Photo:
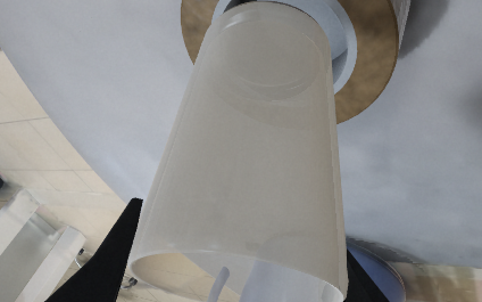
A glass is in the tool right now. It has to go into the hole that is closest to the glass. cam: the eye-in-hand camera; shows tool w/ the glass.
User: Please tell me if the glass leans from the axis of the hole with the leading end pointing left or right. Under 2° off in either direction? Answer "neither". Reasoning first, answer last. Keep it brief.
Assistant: Leading end at [265, 51]
50 mm back along its center line: [252, 150]
If it were straight, that would be at [222, 132]
The difference has a component of 35.8 px right
At about 2.74 px/mm, that's 35.8 / 2.74 = 13.1 mm
Its tail end leans asin(13.1 / 50) = 15° that way, so its leading end points left
So: Left
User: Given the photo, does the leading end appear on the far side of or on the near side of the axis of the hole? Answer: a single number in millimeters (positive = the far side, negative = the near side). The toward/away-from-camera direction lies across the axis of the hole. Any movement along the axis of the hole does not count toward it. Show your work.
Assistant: Leading end at [265, 51], hole at [279, 48]
Gap along the axis ≈ 9.2 mm
Pushed straight in, it lands at [272, 39]
Its miss has a component of 4.8 px to the near side
Scale that way ≈ 1.92 px/mm
Offset = 4.8 / 1.92 = 2.5 mm
So: -2.5
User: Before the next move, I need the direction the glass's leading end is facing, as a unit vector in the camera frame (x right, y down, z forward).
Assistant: [0.15, -0.88, 0.45]
